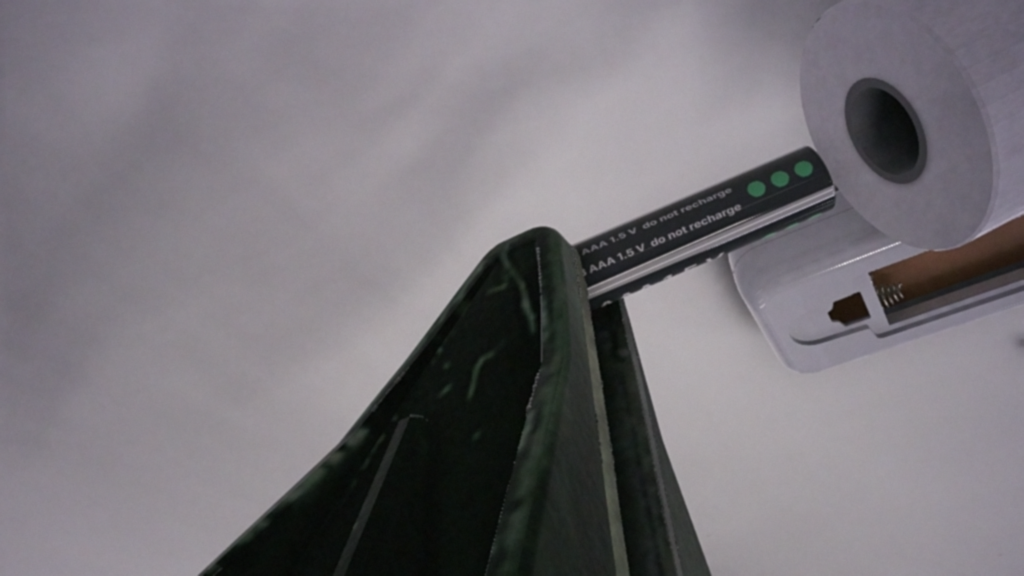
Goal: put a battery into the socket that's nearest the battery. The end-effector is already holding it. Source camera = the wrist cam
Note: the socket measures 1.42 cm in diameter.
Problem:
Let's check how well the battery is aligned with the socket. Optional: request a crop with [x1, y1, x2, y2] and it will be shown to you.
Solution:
[500, 0, 980, 480]
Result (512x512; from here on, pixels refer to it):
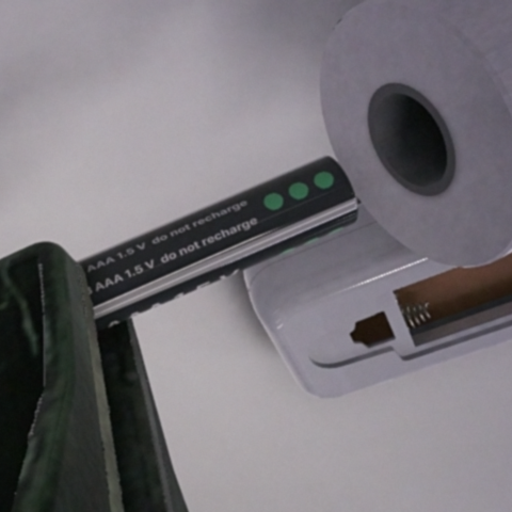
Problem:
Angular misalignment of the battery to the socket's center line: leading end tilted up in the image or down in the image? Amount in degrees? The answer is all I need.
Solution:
3.9 degrees down
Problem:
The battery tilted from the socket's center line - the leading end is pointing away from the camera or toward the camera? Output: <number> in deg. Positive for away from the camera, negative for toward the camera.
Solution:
-9.5
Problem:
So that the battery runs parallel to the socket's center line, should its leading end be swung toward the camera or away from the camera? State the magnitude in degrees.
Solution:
9.5 degrees away
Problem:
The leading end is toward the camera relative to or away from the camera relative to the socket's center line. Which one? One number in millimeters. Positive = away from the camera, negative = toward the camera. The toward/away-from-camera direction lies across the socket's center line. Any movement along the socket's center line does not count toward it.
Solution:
-2.2
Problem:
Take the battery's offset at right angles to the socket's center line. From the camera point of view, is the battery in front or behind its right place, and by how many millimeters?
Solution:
In front, 2.2 mm
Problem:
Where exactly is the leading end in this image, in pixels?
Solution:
(341, 187)
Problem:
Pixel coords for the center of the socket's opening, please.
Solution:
(409, 140)
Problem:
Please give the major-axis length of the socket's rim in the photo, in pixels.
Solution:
101
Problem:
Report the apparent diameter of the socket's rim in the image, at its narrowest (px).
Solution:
62
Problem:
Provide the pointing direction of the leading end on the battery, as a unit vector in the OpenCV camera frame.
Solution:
[0.92, -0.39, -0.08]
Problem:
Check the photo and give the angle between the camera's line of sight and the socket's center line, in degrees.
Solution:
57.2
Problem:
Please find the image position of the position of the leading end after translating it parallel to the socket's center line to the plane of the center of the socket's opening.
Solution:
(423, 146)
